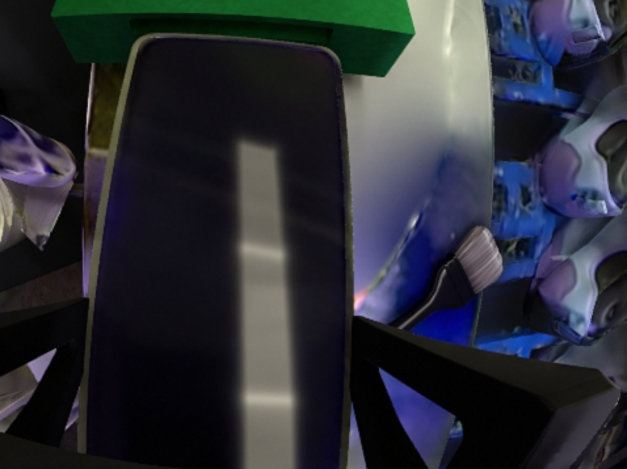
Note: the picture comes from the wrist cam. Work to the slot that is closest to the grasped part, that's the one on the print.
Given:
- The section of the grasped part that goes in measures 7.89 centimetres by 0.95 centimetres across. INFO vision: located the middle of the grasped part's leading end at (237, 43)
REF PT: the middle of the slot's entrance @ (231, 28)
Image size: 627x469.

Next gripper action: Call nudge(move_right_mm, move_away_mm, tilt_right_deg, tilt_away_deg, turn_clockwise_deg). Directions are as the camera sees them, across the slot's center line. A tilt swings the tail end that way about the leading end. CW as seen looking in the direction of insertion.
nudge(-2.7, -2.2, 2, 4, -1)
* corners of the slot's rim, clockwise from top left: (128, 18), (334, 28), (328, 43), (132, 34)
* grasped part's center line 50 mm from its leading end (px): (229, 161)
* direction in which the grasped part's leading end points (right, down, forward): [0.05, -0.93, 0.36]
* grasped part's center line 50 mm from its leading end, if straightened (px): (233, 165)
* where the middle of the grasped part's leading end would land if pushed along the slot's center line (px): (237, 32)
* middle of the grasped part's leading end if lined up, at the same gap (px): (230, 39)
